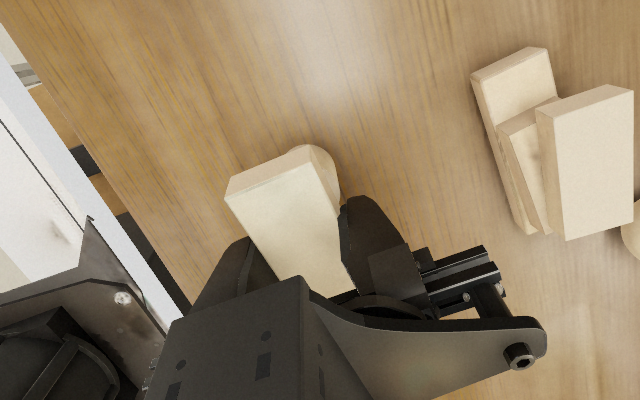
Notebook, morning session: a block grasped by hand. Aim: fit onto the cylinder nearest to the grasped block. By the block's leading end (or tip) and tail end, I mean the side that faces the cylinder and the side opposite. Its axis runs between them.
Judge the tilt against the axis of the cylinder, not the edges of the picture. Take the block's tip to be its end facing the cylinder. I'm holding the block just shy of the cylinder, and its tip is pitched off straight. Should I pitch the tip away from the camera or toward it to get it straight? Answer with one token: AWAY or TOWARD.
AWAY

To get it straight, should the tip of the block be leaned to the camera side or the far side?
Lean it 5.4° to the far side.

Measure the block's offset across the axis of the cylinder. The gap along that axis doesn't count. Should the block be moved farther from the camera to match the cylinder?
Yes

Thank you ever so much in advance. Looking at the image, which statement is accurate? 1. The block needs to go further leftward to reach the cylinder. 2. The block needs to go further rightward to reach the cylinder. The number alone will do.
2

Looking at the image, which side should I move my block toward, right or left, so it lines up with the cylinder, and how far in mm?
Right, 0.8 mm

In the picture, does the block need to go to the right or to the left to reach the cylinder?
It needs to go to the right.
